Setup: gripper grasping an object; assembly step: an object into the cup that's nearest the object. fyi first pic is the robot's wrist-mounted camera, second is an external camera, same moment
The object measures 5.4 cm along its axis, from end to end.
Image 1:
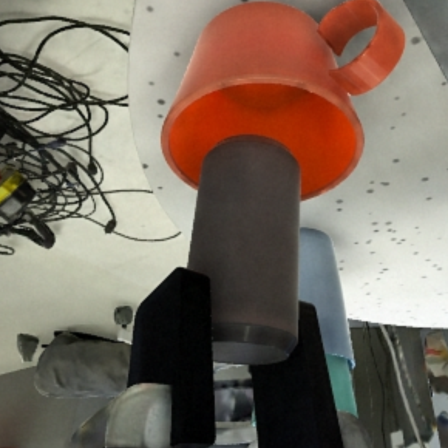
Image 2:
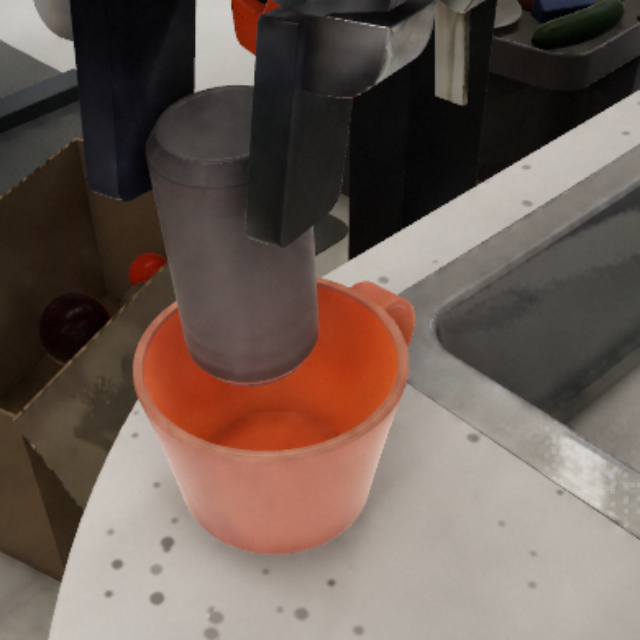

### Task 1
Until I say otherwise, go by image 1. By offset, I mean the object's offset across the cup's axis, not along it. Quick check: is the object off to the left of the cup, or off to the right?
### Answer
It's off to the left.

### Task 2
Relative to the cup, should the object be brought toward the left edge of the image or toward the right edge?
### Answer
It should be brought toward the right edge.
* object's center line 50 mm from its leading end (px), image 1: [238, 337]
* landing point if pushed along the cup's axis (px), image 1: [252, 151]
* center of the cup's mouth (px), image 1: [262, 152]
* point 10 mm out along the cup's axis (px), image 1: [262, 181]
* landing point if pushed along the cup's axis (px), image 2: [253, 354]
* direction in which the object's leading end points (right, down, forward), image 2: [0.15, 0.68, 0.72]

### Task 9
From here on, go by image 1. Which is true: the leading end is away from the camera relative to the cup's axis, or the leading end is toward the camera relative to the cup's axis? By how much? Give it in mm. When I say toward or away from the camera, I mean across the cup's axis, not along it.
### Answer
toward, 0.5 mm

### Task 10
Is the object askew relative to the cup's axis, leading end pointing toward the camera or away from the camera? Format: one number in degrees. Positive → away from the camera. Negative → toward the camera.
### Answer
-4.1
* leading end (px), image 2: [253, 344]
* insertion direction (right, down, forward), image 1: [-0.01, -0.82, 0.57]
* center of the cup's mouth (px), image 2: [268, 354]
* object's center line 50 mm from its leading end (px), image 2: [225, 141]
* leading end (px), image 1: [252, 159]
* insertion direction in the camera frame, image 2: [0.10, 0.73, 0.68]
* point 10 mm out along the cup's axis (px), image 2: [266, 318]

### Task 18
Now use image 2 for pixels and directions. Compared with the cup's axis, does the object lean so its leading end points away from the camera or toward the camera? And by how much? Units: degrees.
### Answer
away, 4.1°
